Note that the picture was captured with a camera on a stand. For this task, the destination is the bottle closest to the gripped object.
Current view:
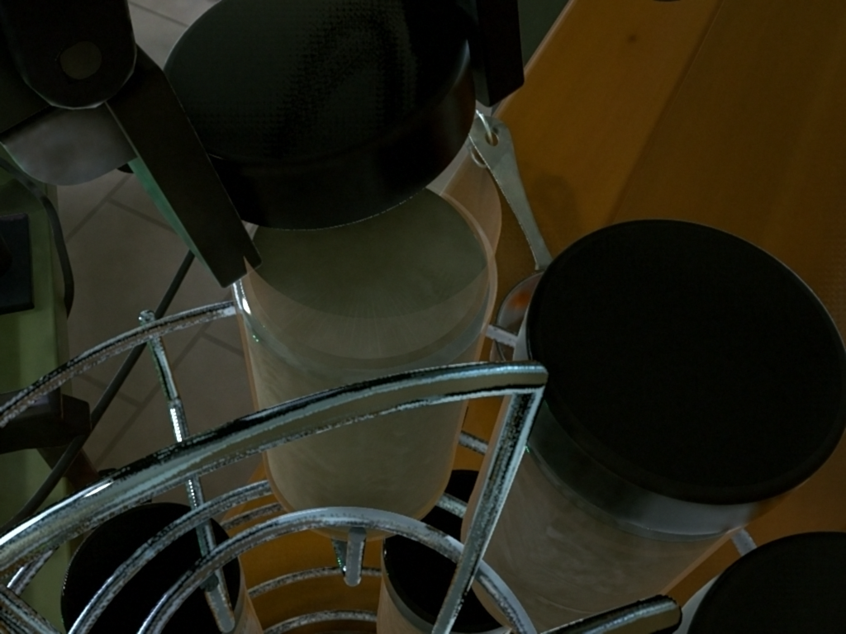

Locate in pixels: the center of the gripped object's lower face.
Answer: [329, 117]
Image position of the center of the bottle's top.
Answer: [365, 258]
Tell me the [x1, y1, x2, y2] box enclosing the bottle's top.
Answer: [250, 172, 480, 357]
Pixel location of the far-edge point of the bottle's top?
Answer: [364, 170]
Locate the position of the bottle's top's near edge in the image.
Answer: [367, 360]
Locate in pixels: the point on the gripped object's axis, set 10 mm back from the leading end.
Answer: [312, 65]
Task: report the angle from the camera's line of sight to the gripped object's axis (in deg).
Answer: 50
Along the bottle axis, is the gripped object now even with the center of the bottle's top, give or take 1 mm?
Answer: no
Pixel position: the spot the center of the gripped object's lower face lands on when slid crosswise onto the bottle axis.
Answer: [367, 188]
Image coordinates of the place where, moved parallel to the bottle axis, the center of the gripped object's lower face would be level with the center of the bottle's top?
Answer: [331, 190]
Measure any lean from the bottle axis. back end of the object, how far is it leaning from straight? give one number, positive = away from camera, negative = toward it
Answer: +2°
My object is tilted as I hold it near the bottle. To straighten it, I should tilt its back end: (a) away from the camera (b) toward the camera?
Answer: b
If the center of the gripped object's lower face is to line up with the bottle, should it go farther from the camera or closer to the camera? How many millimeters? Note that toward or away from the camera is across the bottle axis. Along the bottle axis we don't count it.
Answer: 14.2 mm closer
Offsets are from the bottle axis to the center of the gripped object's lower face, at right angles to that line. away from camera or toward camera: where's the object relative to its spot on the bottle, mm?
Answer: away from camera, 14.2 mm
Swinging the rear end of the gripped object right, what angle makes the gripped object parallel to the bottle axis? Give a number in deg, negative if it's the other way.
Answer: 13
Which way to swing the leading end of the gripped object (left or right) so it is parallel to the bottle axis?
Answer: left
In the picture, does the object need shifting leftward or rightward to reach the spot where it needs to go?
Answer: It needs shifting rightward.
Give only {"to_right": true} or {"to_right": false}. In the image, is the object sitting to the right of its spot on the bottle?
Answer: {"to_right": false}
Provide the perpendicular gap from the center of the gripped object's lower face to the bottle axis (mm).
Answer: 15.3
